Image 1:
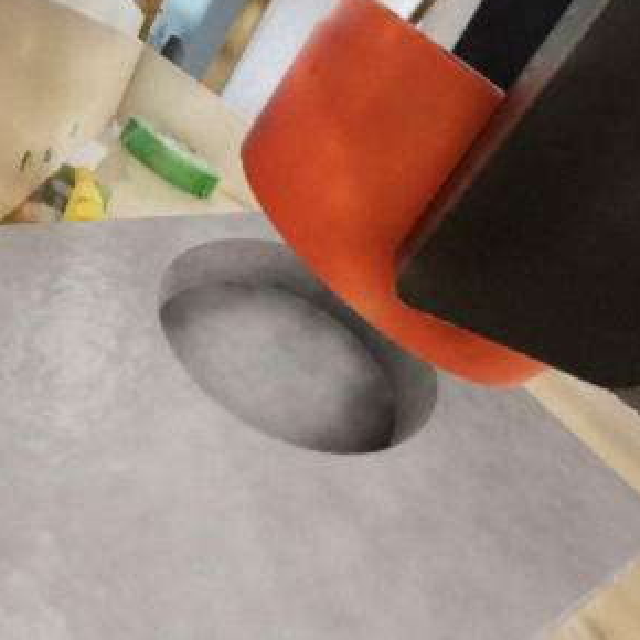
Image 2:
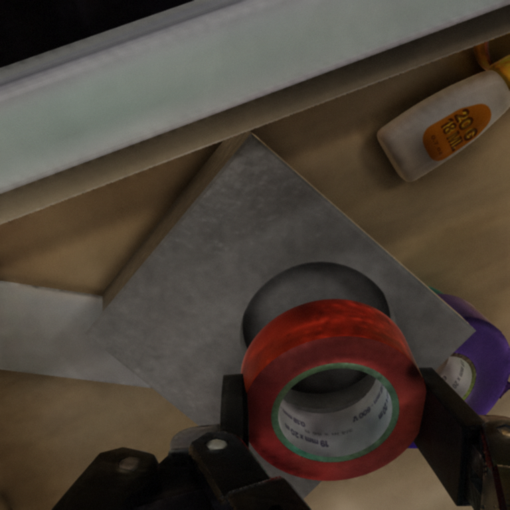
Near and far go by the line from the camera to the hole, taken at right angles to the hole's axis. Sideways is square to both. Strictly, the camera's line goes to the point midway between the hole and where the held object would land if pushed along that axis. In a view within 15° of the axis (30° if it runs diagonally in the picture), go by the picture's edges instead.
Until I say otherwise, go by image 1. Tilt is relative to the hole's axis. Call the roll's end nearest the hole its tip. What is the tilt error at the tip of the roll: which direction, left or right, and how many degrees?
Left, 11°
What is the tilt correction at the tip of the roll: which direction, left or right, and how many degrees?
Right, 11°
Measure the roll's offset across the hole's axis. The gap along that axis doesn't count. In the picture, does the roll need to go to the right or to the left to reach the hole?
It needs to go to the left.
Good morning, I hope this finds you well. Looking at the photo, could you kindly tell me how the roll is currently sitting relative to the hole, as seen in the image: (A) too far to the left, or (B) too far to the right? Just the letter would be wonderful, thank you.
B
